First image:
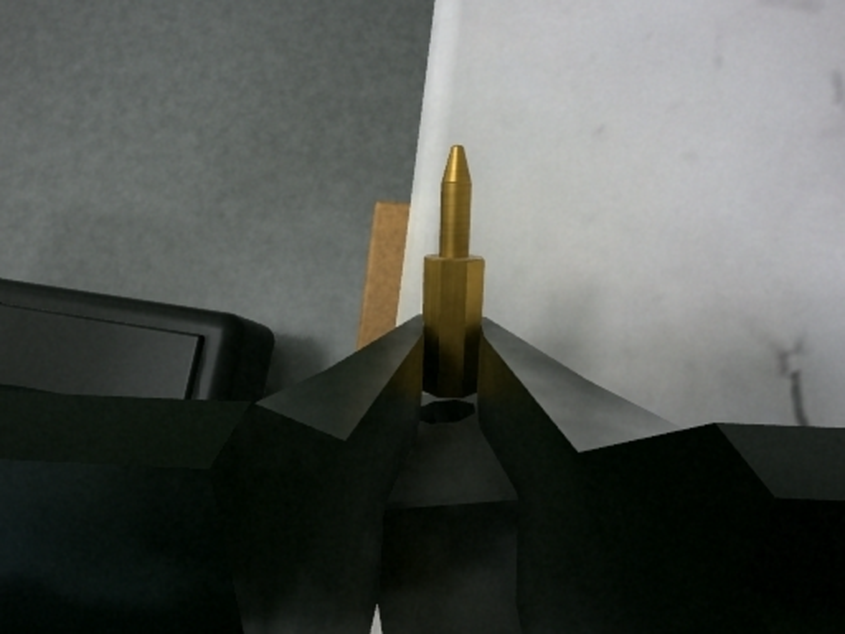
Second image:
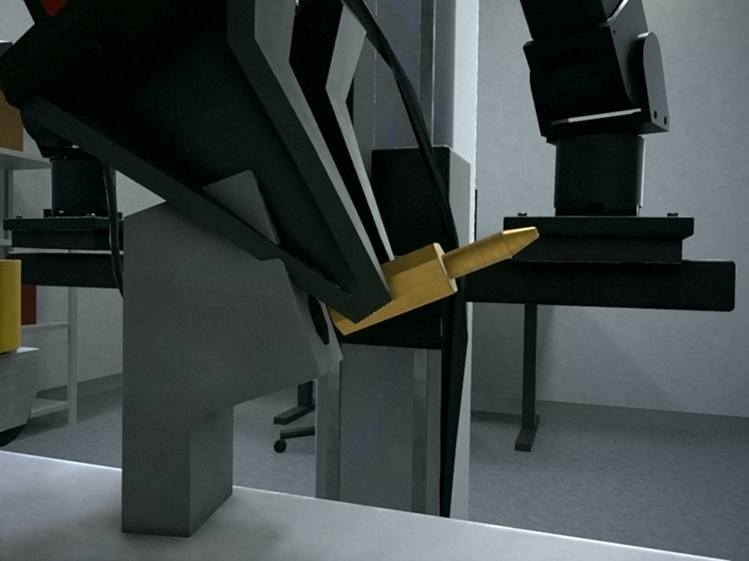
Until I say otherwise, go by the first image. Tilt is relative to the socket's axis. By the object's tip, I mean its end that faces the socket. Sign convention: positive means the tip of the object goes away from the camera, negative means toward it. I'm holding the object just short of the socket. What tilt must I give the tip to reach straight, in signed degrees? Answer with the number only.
-3

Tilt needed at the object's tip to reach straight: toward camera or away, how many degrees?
Toward, 3°

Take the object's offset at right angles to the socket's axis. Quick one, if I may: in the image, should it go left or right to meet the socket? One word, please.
left

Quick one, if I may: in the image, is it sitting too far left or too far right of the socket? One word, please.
right

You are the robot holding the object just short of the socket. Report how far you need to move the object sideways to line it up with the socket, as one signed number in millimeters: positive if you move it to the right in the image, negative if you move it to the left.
-2 mm

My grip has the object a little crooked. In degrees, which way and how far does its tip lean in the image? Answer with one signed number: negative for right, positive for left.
8°

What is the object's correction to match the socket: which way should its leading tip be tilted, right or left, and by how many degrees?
Right, 8 degrees

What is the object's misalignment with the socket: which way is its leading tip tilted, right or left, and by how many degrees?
Left, 8 degrees
